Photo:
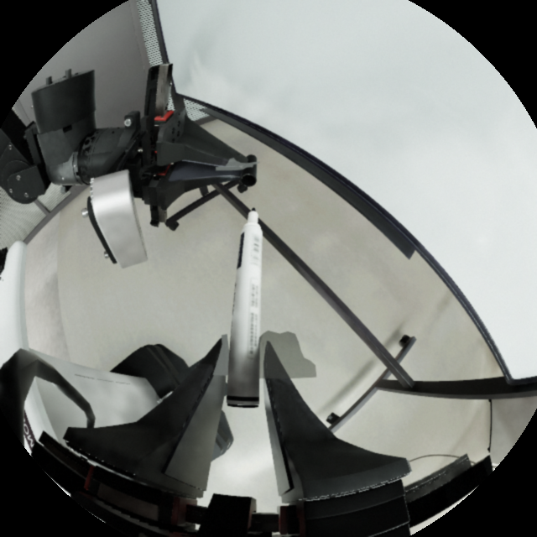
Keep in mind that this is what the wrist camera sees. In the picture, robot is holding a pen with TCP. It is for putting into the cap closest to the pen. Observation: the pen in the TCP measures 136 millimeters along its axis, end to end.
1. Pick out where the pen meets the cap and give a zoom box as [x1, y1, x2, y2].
[220, 150, 320, 250]
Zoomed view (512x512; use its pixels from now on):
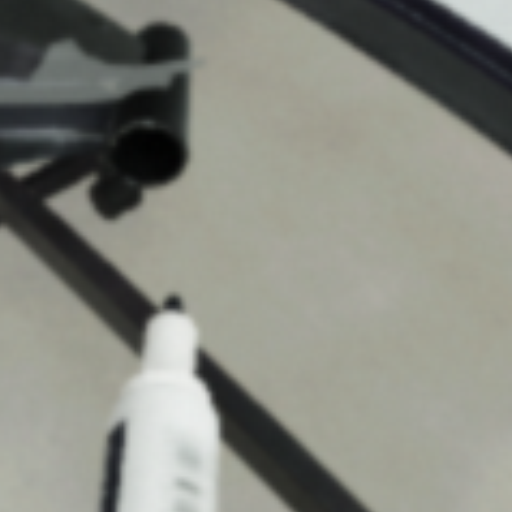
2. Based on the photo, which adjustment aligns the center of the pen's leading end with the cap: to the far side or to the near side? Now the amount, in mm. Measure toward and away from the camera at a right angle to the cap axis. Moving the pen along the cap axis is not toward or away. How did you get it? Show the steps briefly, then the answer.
Leading end at (174, 296), cap at (145, 156)
Gap along the axis ≈ 26.8 mm
Pushed straight in, it lands at (182, 190)
Its miss has a component of 30.6 px to the far side
Scale that way ≈ 4.61 px/mm
Offset = 30.6 / 4.61 = 6.6 mm
=> near side, 6.6 mm
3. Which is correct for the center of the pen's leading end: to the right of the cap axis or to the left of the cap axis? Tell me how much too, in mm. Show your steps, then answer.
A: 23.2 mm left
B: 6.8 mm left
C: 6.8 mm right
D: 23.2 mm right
Leading end at (174, 296), cap at (145, 156)
Gap along the axis ≈ 26.8 mm
Pushed straight in, it lands at (182, 190)
Its miss has a component of 40.6 px right
Scale that way ≈ 5.95 px/mm
Offset = 40.6 / 5.95 = 6.8 mm
=> C
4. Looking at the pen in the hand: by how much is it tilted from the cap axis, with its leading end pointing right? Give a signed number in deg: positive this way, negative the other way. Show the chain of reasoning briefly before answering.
Leading end at (174, 296)
30 mm back along its center line: (162, 439)
If it were straight, that would be at (162, 449)
The difference has a component of 1.4 px left
At about 7.37 px/mm, that's 1.4 / 7.37 = 0.2 mm
Its tail end leans asin(0.2 / 30) = 0° that way
=> 0
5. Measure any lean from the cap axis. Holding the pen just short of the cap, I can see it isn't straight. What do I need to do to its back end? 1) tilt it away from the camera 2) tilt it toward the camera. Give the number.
1
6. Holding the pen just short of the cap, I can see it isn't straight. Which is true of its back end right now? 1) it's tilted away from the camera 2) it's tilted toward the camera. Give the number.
2
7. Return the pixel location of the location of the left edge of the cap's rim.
(110, 153)
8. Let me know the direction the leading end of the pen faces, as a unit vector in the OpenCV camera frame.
[0.00, -0.83, 0.55]
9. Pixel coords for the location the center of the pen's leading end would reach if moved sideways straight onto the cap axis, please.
(132, 261)
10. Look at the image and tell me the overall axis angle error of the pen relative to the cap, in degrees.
4 degrees
